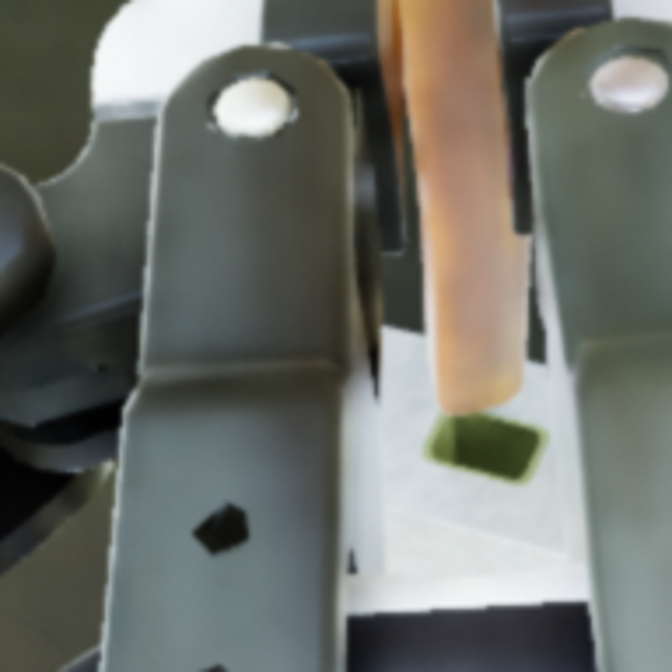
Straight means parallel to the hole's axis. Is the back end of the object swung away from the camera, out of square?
No
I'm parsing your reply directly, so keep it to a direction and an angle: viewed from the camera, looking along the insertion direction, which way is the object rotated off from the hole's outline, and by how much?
counterclockwise 34°
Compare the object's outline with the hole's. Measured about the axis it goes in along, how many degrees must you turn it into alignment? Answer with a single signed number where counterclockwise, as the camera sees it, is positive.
-34 degrees
